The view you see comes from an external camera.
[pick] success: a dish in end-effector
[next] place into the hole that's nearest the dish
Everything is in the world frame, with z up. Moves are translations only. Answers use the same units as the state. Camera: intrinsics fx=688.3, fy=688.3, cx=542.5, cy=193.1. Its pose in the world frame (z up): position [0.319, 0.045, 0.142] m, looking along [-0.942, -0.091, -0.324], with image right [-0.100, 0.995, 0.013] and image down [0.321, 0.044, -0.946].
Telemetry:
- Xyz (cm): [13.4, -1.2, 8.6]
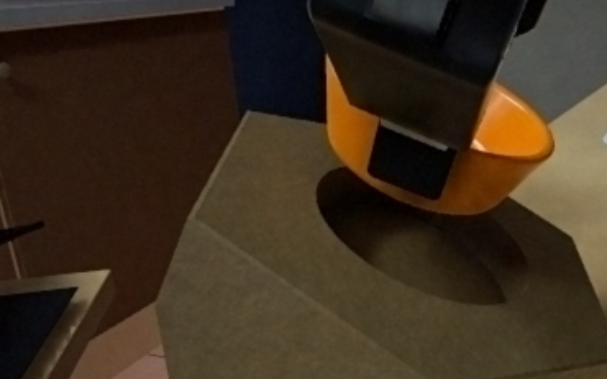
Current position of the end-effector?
[13.4, -1.2, 8.6]

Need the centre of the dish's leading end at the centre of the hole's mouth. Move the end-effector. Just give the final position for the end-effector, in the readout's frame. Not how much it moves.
[15.1, -0.4, 7.0]

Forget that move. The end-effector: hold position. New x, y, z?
[13.4, -1.2, 8.6]
